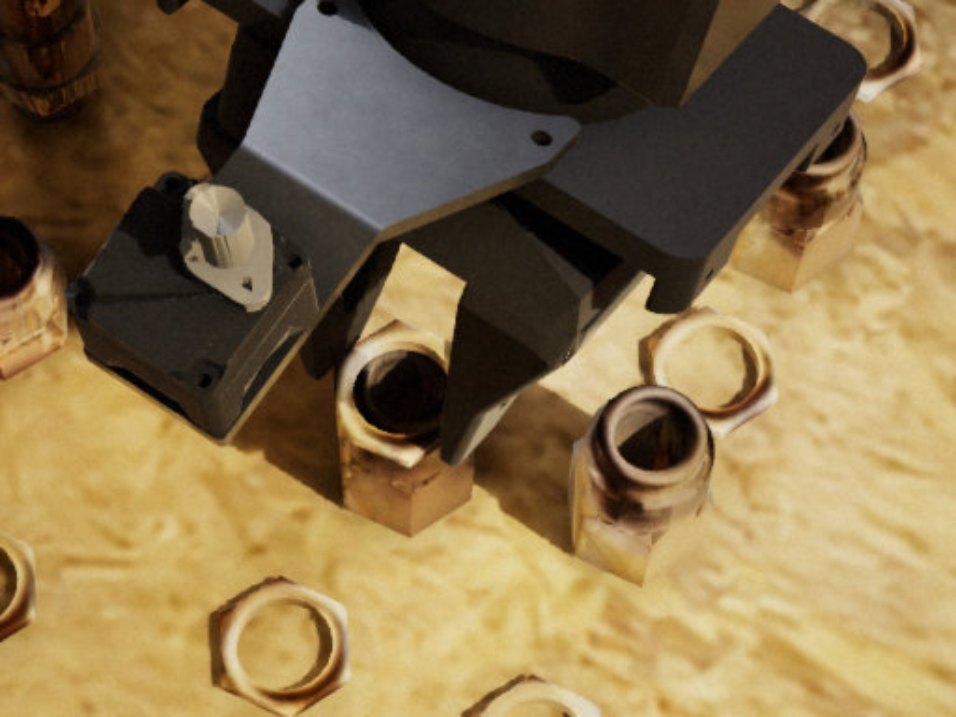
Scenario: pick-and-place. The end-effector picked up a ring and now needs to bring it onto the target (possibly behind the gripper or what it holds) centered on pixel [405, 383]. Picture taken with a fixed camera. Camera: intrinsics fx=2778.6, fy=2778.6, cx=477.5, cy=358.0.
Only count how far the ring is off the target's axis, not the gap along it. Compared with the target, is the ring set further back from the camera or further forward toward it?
Further forward
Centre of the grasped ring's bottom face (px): (402,395)
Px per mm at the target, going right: 5.3
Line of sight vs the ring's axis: 23°
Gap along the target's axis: 2.8 mm
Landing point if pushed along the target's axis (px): (402,401)
